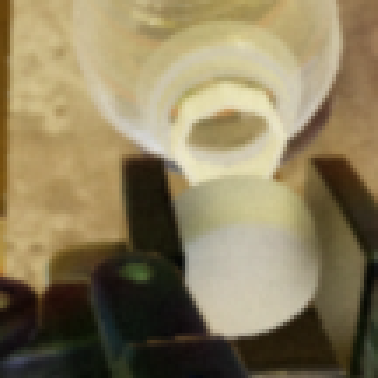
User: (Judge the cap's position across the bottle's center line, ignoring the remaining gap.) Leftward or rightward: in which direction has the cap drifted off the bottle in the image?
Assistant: Leftward
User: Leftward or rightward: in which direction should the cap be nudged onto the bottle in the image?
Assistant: Rightward
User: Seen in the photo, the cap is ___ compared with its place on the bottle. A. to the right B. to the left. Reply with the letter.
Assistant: B
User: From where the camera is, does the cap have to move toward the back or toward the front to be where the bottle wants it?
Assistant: back
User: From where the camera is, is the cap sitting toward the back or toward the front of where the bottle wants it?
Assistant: front
